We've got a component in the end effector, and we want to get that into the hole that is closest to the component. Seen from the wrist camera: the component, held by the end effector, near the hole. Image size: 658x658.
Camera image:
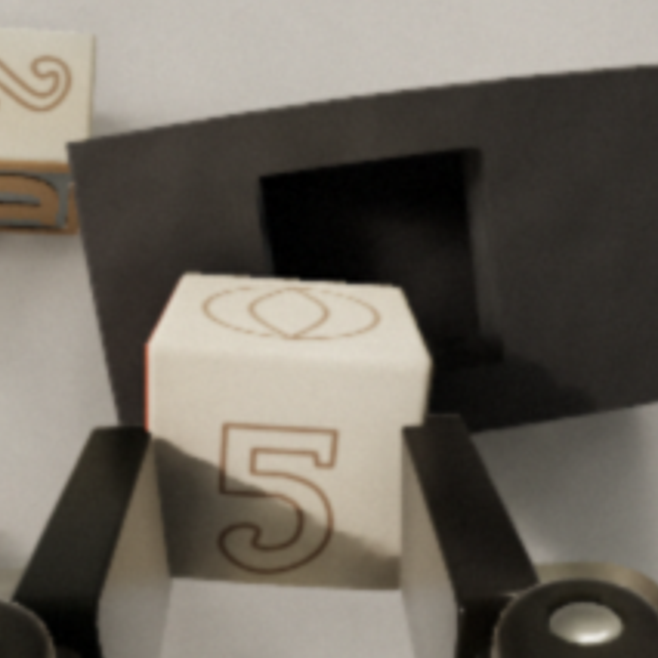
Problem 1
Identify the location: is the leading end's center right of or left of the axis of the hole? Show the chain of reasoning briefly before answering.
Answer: Leading end at [286, 379], hole at [383, 272]
Gap along the axis ≈ 3.2 mm
Pushed straight in, it lands at [286, 372]
Its miss has a component of 95.9 px left
Scale that way ≈ 6.92 px/mm
Offset = 95.9 / 6.92 = 13.9 mm
Final answer: left
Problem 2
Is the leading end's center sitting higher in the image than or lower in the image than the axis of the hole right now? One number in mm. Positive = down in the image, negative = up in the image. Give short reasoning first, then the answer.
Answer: Leading end at [286, 379], hole at [383, 272]
Gap along the axis ≈ 3.2 mm
Pushed straight in, it lands at [286, 372]
Its miss has a component of 101.5 px down in the image
Scale that way ≈ 6.74 px/mm
Offset = 101.5 / 6.74 = 15.1 mm
Final answer: +15.1
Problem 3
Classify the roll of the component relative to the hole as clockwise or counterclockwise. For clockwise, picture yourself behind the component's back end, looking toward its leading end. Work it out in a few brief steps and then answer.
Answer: Across its leading end, its midline runs from [179, 372] to [392, 385]
Matched to the hole, that would run from [181, 392] to [392, 364]
So it's rolled about 12° clockwise
Final answer: clockwise
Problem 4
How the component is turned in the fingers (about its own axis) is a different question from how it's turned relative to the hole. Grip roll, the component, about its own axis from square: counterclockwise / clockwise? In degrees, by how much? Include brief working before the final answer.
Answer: Across its leading end, its midline runs from [179, 372] to [392, 385]
Square in the fingers, that would run from [179, 382] to [393, 374]
So it's rolled about 6° clockwise
Final answer: 6° clockwise
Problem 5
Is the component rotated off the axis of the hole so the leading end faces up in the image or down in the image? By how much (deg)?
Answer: 4° up
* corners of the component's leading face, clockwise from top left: [181, 271], [403, 285], [381, 477], [177, 464]
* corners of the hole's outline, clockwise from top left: [252, 177], [482, 145], [505, 362], [286, 394]
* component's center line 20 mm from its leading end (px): [283, 440]
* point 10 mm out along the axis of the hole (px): [391, 285]
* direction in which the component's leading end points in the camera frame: [0.03, -0.29, 0.96]
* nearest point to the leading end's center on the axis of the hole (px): [386, 276]
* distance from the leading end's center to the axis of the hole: 20.5 mm
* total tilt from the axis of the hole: 4°
